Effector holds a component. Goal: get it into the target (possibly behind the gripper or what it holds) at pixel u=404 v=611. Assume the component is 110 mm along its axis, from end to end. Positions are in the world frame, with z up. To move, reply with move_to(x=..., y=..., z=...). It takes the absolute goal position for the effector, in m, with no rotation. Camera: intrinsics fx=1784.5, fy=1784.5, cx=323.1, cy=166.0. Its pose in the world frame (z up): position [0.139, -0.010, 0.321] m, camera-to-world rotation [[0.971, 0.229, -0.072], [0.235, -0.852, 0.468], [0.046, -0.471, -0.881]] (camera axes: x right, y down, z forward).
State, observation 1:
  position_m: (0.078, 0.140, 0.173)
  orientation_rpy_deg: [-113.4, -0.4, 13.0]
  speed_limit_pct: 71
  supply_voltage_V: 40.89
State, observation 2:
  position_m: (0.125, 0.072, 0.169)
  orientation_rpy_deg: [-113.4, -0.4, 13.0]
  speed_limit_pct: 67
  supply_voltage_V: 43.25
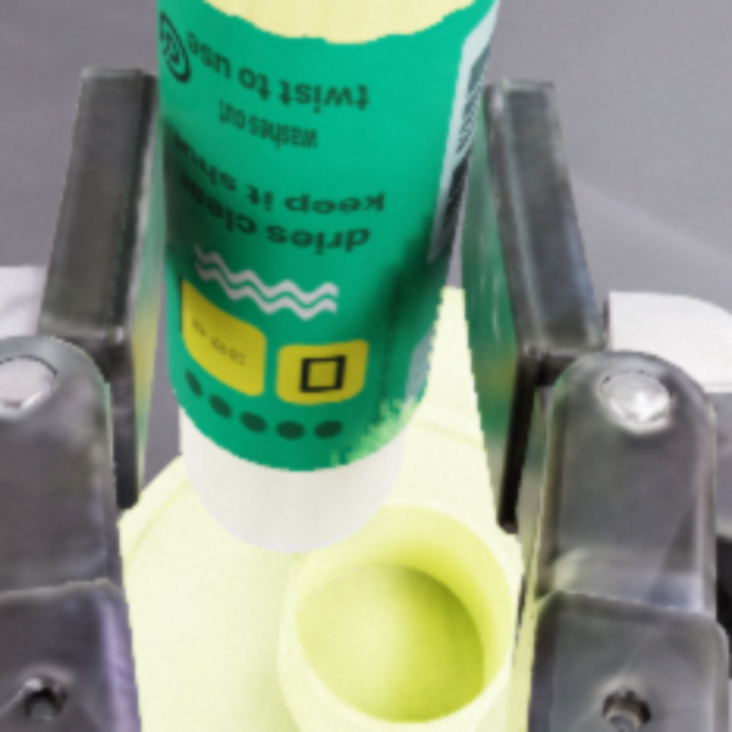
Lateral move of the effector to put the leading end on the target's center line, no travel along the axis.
move_to(x=0.143, y=0.061, z=0.169)

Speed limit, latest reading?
67%
